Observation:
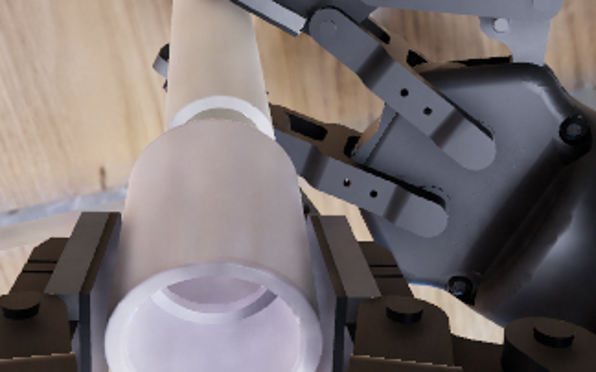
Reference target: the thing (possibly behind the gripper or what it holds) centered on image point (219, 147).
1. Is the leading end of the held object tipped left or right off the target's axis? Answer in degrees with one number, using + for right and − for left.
1

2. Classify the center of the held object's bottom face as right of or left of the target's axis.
left

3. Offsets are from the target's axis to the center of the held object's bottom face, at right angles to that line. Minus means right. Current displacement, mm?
1.6 mm

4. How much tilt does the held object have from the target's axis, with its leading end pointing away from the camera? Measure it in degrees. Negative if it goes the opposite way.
-3

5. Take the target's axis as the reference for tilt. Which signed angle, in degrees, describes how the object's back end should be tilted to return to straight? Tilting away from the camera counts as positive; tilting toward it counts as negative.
-3°

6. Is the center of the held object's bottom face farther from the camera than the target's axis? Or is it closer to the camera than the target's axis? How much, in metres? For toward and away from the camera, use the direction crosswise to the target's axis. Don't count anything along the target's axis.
0.0077 m closer

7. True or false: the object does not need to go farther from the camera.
False
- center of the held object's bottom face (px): (213, 192)
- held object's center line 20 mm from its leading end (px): (213, 254)
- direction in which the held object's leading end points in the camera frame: [-0.03, -0.48, 0.87]
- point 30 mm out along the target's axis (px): (222, 214)
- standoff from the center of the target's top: 0.0338 m
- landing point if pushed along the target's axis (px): (211, 118)
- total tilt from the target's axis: 3°
